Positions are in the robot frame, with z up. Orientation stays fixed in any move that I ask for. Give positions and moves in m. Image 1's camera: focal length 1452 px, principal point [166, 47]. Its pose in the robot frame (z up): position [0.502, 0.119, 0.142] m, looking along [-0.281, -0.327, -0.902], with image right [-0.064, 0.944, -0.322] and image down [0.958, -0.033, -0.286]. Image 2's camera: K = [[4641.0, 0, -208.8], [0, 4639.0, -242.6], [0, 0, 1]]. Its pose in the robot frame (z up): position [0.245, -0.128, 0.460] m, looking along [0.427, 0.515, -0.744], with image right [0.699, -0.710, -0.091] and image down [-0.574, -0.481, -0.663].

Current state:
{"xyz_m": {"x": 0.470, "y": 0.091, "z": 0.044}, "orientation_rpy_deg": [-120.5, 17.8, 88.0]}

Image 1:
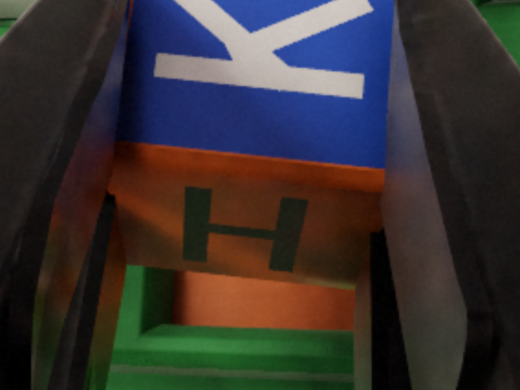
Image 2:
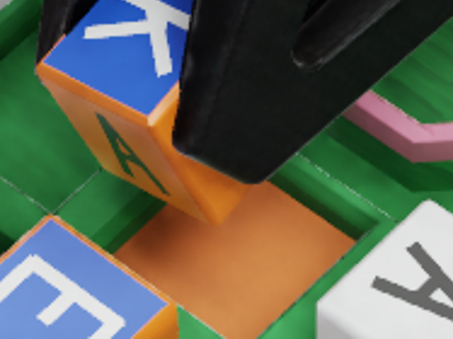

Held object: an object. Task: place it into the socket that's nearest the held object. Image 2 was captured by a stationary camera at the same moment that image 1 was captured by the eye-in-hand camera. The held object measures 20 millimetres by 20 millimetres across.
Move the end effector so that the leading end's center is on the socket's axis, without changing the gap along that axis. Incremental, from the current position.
{"x": 0.000, "y": -0.002, "z": 0.000}

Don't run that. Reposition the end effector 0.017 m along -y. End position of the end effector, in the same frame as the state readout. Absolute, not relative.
{"x": 0.470, "y": 0.074, "z": 0.044}
